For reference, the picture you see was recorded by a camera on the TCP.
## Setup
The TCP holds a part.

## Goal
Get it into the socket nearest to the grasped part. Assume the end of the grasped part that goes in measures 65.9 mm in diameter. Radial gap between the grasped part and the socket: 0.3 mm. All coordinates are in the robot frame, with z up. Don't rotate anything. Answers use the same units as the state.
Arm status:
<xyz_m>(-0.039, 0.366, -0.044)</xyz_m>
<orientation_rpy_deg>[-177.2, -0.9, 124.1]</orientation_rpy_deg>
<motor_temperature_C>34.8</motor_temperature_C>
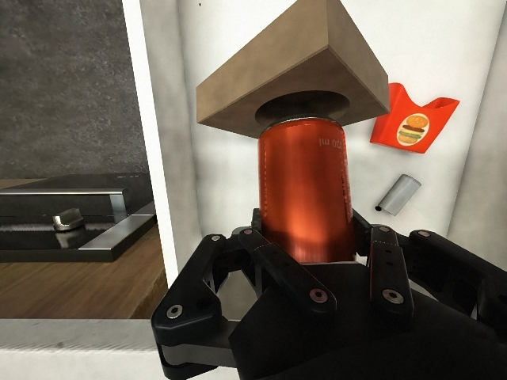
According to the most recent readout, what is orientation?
[-177.2, -0.9, 124.1]

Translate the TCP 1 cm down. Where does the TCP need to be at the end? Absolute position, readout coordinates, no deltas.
(-0.039, 0.366, -0.054)
